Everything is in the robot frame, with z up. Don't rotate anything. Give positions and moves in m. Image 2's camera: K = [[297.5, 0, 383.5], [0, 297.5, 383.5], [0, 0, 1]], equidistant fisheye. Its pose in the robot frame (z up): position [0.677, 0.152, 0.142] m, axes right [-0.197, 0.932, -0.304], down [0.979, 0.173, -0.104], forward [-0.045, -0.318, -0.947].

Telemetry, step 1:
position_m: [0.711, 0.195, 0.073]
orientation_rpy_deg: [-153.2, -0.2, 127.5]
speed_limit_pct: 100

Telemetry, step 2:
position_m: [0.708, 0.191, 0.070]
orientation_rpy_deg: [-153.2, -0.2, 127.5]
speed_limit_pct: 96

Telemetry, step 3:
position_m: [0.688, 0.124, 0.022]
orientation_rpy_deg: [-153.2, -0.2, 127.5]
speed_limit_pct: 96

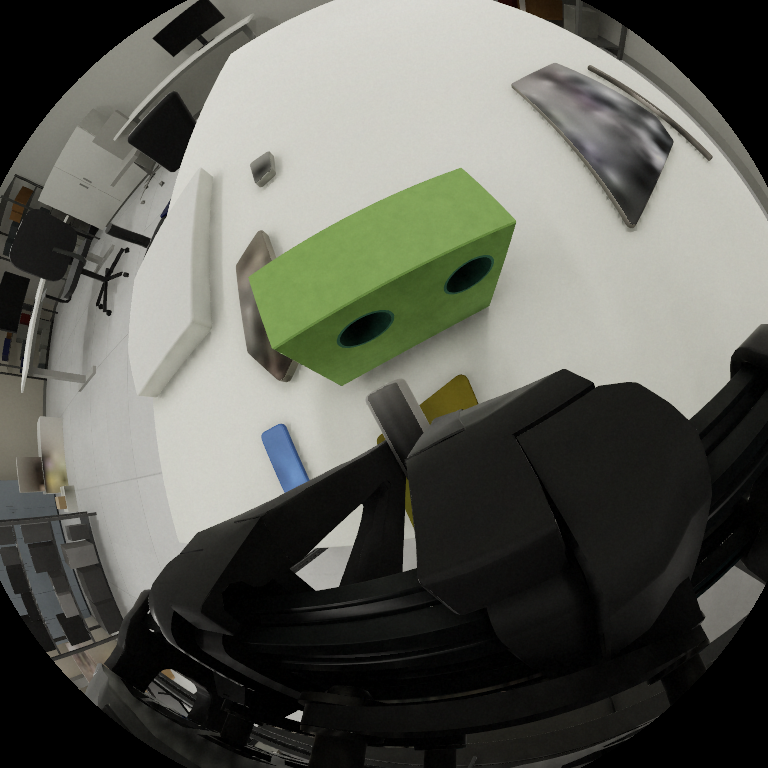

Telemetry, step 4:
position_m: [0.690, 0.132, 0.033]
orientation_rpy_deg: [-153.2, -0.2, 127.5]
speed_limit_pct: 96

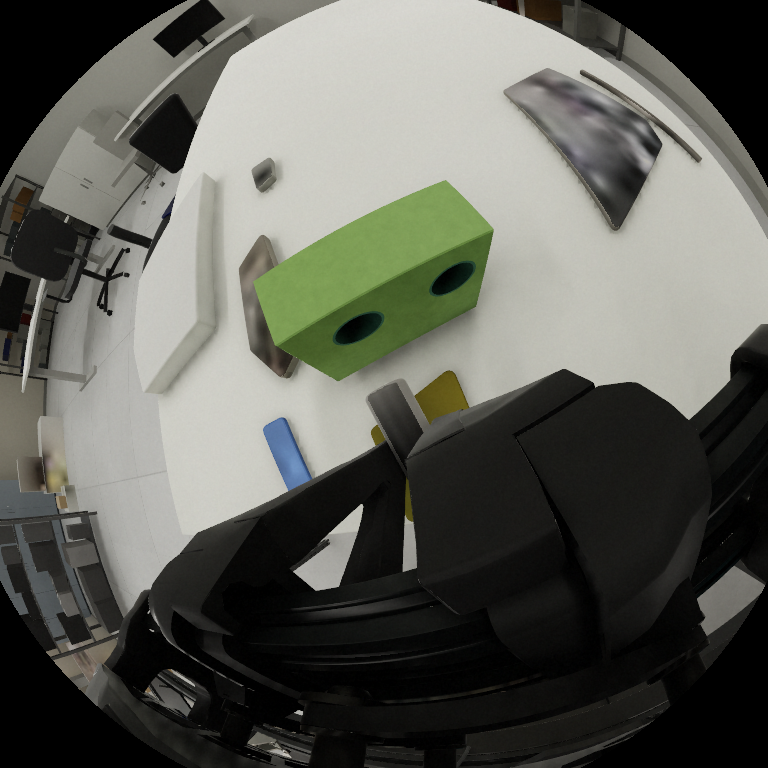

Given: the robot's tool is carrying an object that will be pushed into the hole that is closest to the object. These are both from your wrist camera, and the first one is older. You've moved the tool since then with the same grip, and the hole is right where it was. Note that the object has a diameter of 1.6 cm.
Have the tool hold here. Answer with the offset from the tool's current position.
[0.000, 0.000, 0.000]
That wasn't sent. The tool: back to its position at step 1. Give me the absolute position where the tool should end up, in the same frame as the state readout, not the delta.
[0.711, 0.195, 0.073]
